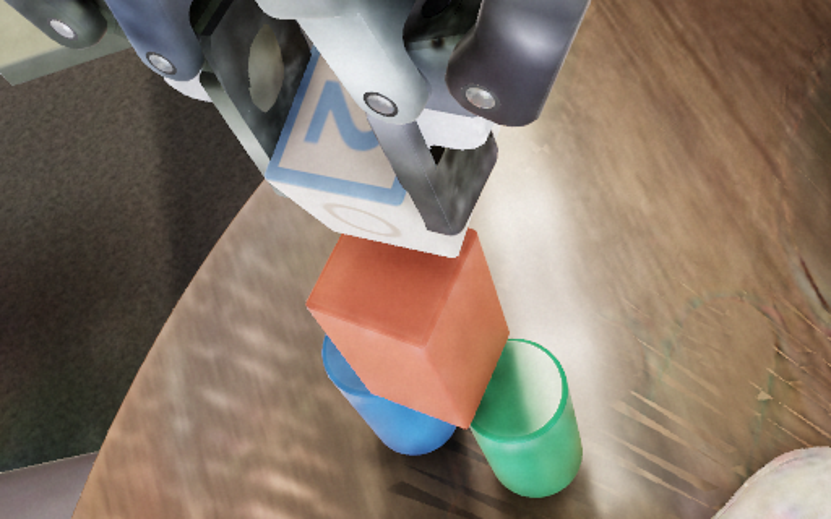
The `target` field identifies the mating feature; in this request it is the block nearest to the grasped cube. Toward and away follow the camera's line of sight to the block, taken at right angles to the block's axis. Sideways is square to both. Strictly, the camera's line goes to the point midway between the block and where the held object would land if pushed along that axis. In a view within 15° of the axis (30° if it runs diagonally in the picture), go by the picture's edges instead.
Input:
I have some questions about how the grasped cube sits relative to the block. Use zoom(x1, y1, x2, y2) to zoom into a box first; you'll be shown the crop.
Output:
zoom(240, 0, 660, 420)
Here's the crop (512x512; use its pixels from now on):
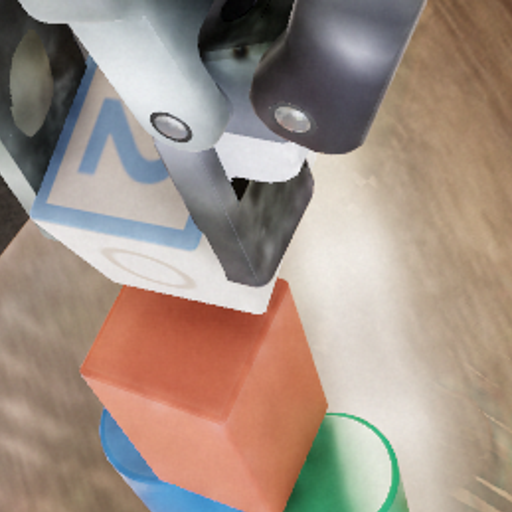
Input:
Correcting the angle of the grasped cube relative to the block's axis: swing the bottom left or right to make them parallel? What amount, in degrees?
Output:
Left, 12°
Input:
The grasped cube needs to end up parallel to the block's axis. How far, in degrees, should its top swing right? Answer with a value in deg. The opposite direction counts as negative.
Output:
12
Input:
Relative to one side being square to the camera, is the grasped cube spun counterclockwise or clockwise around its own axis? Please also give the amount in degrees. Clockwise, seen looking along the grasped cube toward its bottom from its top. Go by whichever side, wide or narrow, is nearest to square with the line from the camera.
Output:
Counterclockwise, 30°
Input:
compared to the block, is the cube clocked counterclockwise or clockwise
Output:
counterclockwise
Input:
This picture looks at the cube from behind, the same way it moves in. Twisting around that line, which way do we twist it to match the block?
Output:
Clockwise.
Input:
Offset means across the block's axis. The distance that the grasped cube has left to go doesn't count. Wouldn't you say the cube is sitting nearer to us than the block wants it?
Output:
No
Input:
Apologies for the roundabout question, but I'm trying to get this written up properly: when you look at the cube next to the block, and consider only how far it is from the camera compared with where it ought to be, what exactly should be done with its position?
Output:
Move it closer to the camera
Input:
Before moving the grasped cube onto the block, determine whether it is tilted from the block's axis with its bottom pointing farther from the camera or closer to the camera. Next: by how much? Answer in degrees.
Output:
Farther, 2°
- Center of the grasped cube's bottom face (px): [214, 218]
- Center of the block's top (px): [182, 325]
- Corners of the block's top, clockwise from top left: [146, 234], [290, 278], [222, 425], [74, 371]
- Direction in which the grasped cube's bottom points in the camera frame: [0.38, 0.31, 0.87]
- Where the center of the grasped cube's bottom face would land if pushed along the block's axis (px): [229, 254]
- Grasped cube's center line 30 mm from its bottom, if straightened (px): [173, 117]
